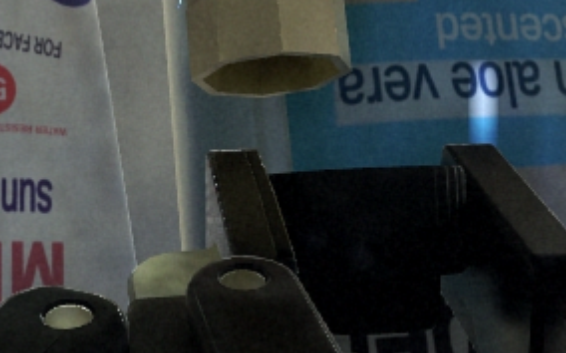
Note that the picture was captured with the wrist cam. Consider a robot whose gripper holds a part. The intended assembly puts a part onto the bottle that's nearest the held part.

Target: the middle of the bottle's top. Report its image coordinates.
(271, 76)
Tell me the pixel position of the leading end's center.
(357, 171)
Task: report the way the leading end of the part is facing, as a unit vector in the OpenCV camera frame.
[-0.04, -0.99, 0.10]
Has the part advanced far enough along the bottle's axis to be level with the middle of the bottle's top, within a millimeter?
No
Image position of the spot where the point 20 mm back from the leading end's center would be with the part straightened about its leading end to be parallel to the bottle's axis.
(373, 323)
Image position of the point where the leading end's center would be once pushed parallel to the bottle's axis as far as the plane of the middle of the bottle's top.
(345, 67)
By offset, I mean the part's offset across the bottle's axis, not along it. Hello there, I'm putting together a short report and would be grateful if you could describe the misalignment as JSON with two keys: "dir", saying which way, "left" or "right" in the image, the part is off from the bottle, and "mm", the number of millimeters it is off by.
{"dir": "right", "mm": 10.0}
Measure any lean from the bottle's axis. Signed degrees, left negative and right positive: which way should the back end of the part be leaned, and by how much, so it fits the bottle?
+2°
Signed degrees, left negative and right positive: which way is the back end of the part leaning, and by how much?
-2°
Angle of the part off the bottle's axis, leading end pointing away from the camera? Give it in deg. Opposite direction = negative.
-9
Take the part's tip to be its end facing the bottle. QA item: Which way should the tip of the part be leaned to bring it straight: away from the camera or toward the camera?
The tip should be leaned 9° away from the camera.
